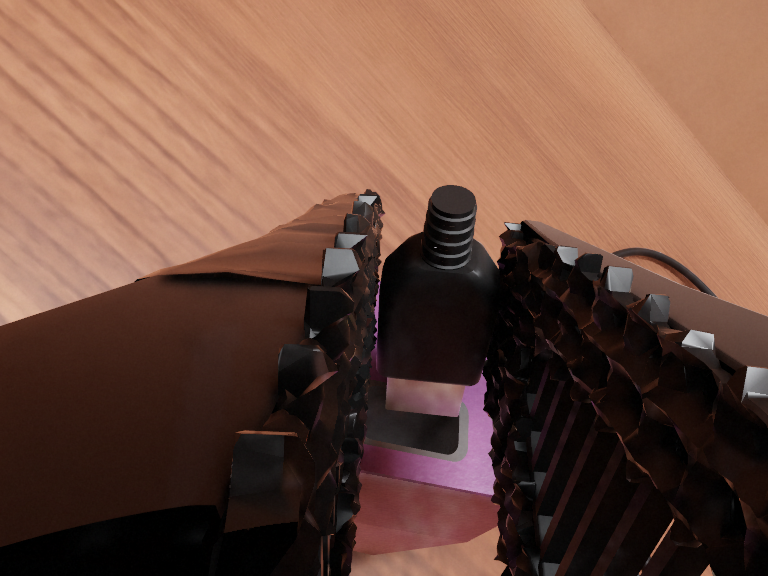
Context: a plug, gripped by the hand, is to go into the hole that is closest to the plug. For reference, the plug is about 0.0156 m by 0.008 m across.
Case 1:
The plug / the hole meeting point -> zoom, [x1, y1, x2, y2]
[240, 116, 700, 576]
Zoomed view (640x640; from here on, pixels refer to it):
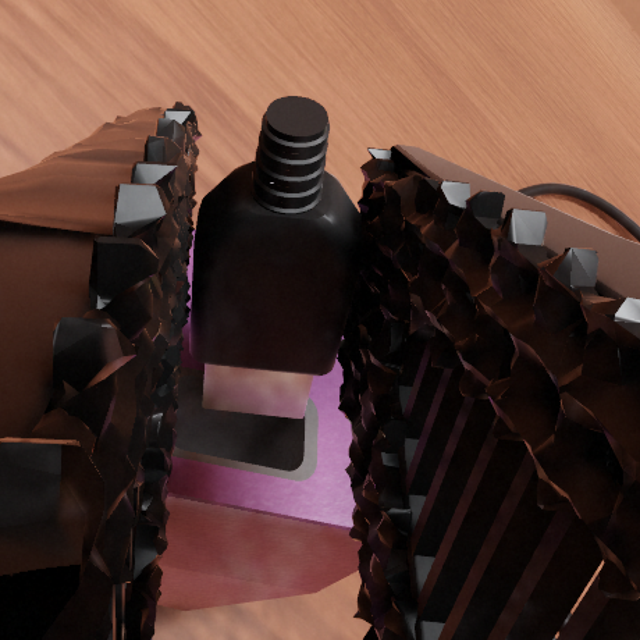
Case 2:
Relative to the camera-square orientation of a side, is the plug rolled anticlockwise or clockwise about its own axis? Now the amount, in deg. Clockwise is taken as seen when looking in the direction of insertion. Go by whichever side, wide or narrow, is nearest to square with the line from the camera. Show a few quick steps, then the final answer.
Across its leading end, its midline runs from (203, 391) to (304, 402)
Square to the camera, that would run from (204, 388) to (304, 405)
So it's rolled about 4° anticlockwise
So: Anticlockwise, 4 deg
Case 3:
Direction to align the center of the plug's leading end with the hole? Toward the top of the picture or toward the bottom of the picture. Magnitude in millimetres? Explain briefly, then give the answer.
Leading end at (253, 397), hole at (238, 422)
Gap along the axis ≈ 4.7 mm
Pushed straight in, it lands at (241, 411)
Its miss has a component of 11.4 px toward the top of the picture
Scale that way ≈ 7.73 px/mm
Offset = 11.4 / 7.73 = 1.5 mm
So: Down, 1.5 mm
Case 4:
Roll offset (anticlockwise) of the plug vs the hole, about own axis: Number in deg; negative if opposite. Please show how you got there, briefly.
Across its leading end, its midline runs from (203, 391) to (304, 402)
Matched to the hole, that would run from (203, 392) to (304, 401)
So it's rolled about 1° clockwise
So: -1
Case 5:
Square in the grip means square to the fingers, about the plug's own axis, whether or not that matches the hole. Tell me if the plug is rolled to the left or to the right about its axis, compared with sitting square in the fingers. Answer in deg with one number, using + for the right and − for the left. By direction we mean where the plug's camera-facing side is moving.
-2
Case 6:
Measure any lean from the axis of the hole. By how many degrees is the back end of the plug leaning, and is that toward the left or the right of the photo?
13°, toward the left.
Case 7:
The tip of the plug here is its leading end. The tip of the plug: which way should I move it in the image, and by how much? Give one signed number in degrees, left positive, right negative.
13°
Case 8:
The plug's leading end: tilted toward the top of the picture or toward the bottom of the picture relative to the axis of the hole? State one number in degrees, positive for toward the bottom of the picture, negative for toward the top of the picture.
8
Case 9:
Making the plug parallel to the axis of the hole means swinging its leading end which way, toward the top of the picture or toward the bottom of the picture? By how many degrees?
Up, 8 deg
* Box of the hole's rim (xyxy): [165, 372, 305, 474]
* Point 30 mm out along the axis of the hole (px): (335, 308)
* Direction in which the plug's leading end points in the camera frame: [-0.03, 0.67, 0.75]
